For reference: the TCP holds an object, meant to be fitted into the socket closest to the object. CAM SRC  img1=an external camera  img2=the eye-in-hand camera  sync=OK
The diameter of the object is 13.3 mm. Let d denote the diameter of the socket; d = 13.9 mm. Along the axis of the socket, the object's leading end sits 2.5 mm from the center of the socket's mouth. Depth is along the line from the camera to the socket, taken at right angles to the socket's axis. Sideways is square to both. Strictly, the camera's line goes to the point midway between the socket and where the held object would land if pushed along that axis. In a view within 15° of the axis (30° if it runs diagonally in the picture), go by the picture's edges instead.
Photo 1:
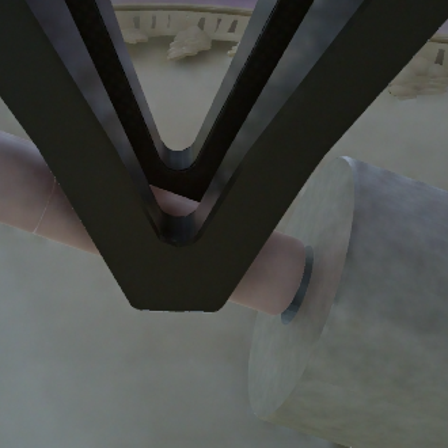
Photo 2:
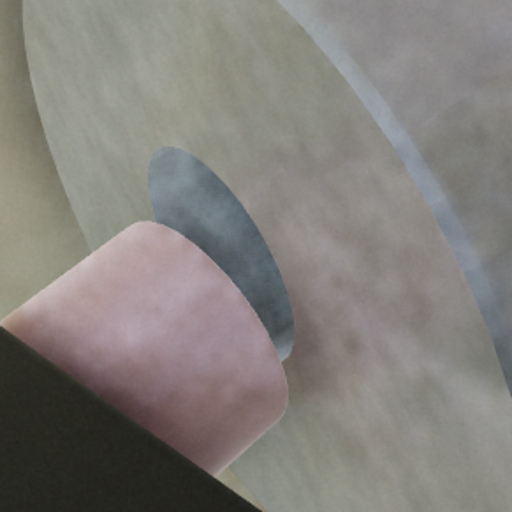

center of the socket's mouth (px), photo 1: (296, 284)
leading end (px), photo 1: (287, 278)
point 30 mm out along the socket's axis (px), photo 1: (126, 228)
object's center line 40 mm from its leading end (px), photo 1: (57, 196)
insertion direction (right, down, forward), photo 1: [0.94, 0.31, 0.10]
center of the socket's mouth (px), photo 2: (215, 254)
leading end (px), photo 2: (208, 315)
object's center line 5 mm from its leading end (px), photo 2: (141, 369)
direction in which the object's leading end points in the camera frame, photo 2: [0.78, -0.48, 0.40]
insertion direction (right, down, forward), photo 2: [0.84, -0.39, 0.37]
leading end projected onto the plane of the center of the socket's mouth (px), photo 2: (242, 294)
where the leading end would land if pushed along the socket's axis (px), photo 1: (301, 282)
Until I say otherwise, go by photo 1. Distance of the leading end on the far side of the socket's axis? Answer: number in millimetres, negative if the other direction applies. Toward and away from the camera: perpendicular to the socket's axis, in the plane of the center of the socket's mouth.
-2.6
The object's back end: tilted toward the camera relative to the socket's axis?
yes
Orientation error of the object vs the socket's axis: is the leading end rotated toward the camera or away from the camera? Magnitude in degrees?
away, 6.6°
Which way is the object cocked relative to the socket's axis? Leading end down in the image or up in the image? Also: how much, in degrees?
down, 1.1°
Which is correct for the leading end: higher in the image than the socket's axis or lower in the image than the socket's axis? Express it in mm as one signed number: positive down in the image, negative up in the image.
-0.6
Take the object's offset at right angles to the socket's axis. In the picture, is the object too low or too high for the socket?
It's too high in the picture.
